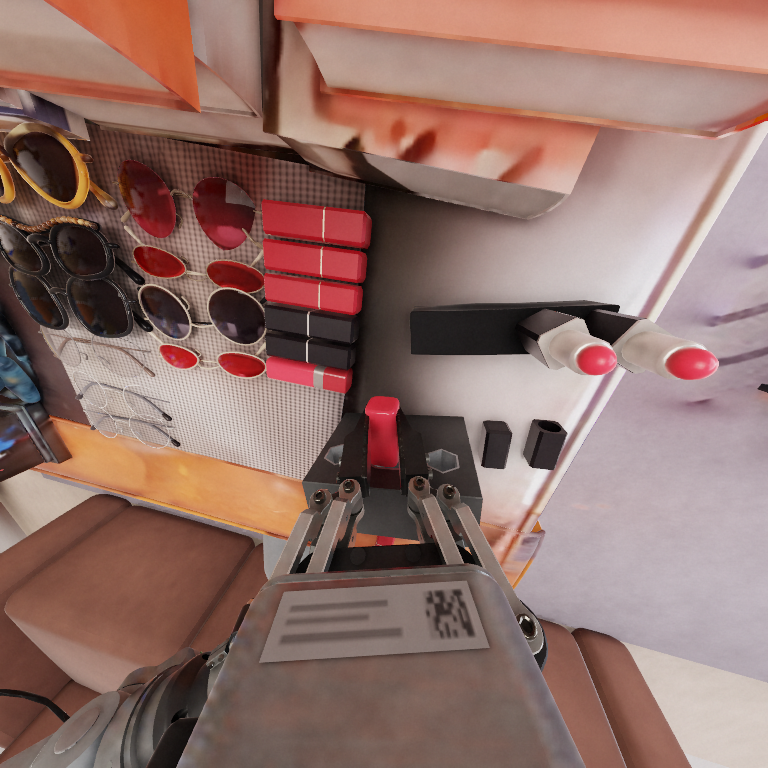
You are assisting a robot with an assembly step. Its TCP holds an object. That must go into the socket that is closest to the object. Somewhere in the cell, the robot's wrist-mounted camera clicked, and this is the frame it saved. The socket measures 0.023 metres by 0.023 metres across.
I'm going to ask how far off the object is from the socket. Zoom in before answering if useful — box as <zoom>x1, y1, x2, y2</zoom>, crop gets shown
<zoom>320, 370, 440, 490</zoom>
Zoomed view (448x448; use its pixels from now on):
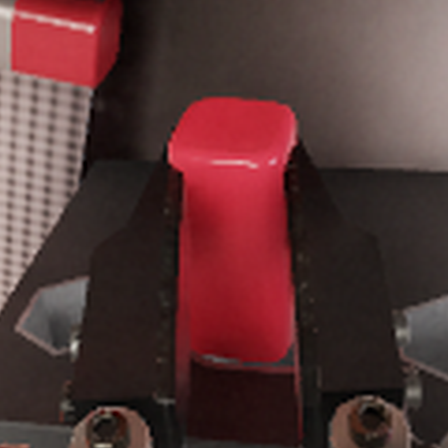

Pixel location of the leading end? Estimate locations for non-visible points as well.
(244, 320)

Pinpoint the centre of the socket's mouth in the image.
(259, 324)

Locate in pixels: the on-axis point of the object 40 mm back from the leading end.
(234, 152)

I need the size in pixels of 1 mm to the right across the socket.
5.0

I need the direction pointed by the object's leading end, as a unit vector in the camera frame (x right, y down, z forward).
[0.05, 0.89, 0.46]

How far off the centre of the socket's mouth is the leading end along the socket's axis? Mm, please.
1.1 mm

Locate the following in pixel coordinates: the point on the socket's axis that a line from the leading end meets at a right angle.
(258, 319)

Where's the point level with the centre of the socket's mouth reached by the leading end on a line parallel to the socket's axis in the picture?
(244, 325)

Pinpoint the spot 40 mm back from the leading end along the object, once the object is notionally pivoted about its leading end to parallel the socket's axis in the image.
(230, 144)

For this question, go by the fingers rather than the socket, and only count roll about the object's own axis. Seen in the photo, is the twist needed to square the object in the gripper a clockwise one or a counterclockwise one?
It's a counterclockwise twist.

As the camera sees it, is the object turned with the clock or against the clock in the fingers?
with

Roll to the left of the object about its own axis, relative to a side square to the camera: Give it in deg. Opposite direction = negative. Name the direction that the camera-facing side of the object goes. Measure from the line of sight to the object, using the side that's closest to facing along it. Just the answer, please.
16

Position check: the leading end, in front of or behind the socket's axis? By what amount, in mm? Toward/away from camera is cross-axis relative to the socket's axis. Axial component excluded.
0.0 mm

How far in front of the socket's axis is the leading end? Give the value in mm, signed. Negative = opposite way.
0.0

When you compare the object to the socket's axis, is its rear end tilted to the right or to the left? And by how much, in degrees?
Right, 1°
